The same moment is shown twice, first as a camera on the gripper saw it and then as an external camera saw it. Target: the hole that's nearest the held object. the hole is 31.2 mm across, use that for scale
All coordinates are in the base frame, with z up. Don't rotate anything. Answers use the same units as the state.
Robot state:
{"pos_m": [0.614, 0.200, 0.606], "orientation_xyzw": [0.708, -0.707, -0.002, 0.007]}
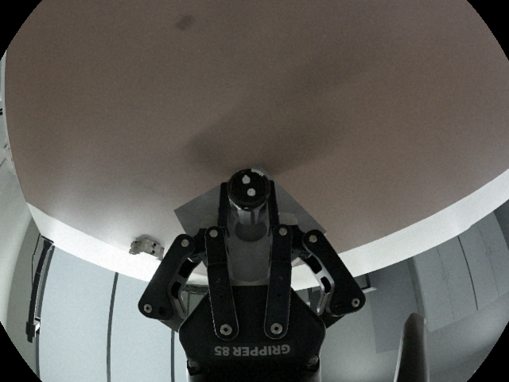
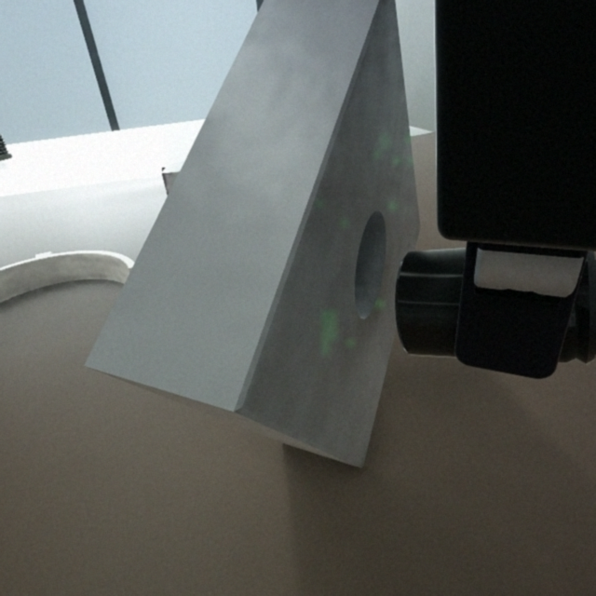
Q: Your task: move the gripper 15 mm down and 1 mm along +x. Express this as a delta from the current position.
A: [0.001, 0.000, -0.015]
